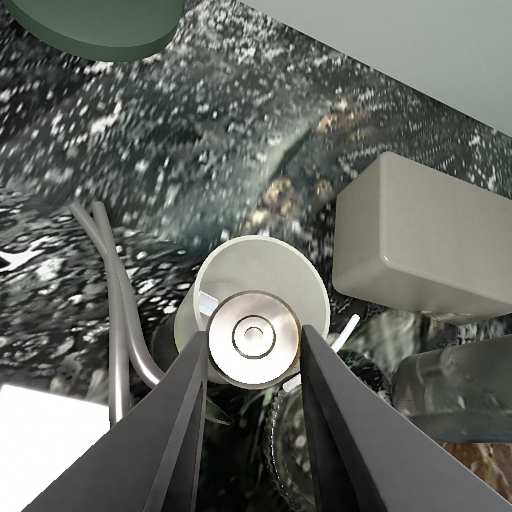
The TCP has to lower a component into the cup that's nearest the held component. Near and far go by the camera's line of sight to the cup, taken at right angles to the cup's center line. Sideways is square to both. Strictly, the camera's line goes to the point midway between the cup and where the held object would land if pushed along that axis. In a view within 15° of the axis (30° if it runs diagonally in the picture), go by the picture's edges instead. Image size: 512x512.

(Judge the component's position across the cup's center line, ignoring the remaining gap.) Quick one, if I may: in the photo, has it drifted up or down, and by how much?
Down, 8.9 mm

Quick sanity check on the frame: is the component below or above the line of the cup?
Below

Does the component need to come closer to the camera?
No.

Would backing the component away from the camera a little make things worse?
No

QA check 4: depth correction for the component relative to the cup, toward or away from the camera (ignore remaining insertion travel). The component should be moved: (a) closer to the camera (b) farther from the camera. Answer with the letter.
b

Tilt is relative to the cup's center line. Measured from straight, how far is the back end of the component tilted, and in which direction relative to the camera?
18.5°, toward the camera
